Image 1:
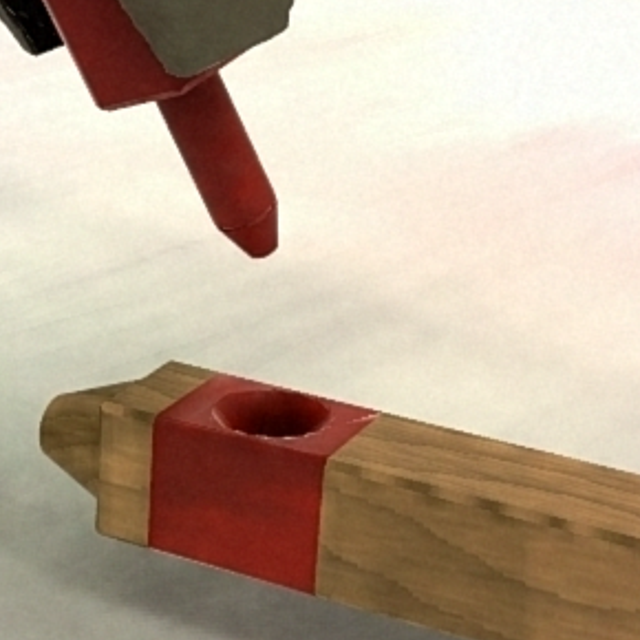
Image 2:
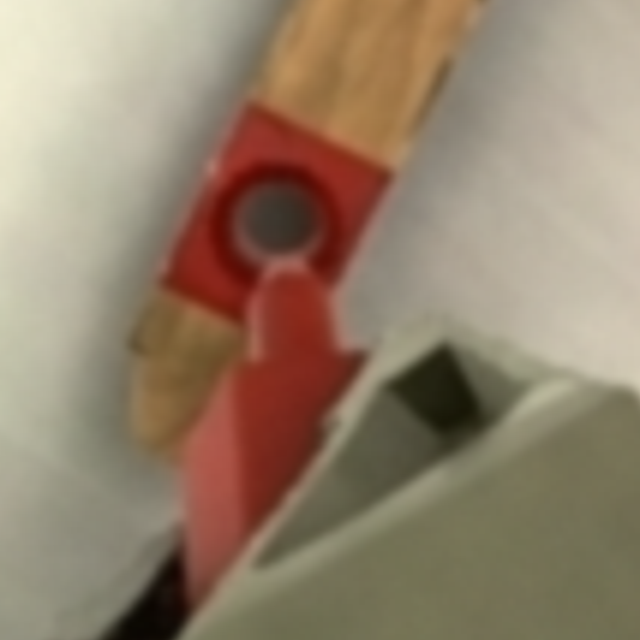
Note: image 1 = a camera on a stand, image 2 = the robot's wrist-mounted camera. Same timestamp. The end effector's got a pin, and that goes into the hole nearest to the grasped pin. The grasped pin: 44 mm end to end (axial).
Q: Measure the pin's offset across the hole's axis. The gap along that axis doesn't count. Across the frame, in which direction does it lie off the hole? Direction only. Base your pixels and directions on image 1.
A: left
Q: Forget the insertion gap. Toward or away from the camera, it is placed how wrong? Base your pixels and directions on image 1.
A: Too much toward the camera
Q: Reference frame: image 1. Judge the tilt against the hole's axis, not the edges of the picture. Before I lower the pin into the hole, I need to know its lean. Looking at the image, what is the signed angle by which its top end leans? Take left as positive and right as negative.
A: 26°
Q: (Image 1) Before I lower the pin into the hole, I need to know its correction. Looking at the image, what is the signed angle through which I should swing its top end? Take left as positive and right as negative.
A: -26°
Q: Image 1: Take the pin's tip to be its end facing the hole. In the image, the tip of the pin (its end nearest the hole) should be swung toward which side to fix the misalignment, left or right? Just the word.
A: left
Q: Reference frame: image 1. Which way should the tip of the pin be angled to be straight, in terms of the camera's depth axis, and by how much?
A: Toward the camera, 8°
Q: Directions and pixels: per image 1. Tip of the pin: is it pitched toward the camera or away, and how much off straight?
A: Away, 8°
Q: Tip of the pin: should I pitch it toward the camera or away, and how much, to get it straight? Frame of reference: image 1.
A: Toward, 8°
